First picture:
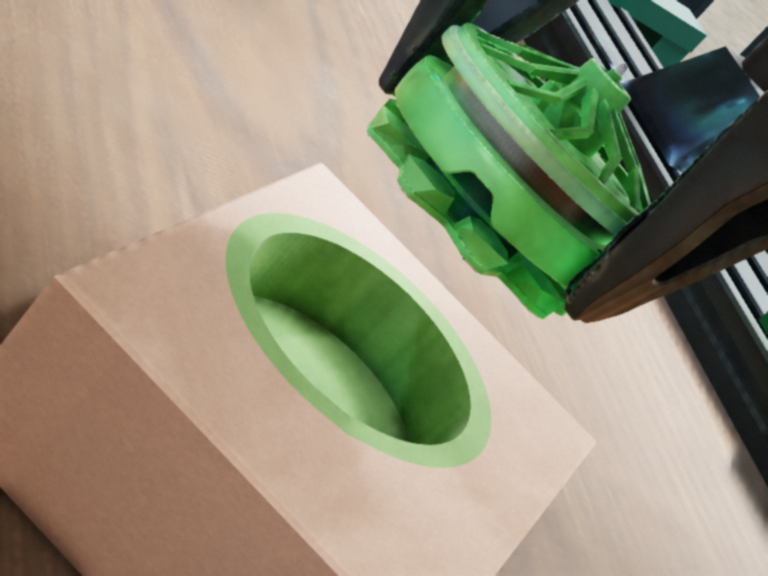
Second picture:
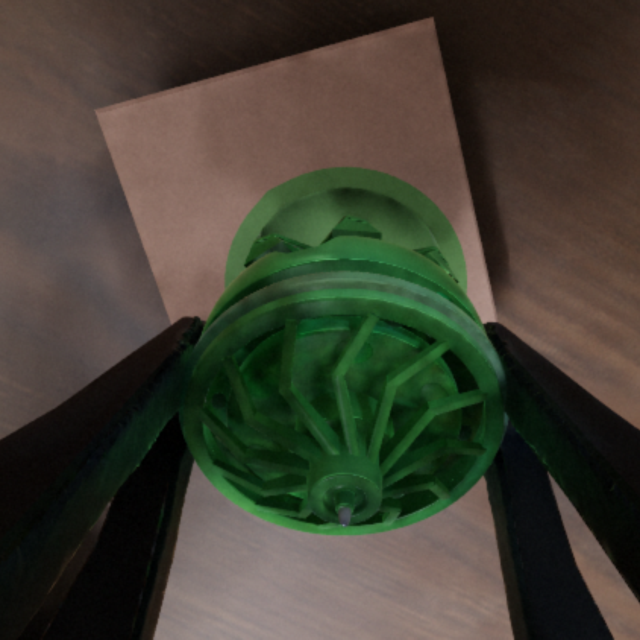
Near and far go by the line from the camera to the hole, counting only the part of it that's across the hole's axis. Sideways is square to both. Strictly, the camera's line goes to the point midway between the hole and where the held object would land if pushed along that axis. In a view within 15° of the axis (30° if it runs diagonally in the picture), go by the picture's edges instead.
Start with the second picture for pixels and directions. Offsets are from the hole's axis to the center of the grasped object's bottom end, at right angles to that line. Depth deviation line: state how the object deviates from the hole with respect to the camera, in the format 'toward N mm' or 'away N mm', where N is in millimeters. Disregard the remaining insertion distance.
toward 4.0 mm

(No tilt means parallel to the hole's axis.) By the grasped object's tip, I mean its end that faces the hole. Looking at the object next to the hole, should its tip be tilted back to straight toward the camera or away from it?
Its tip should be tilted back away from the camera.

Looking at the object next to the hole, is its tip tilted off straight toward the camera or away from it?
Its tip is tilted off toward the camera.

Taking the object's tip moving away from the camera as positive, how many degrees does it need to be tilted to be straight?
11.6°
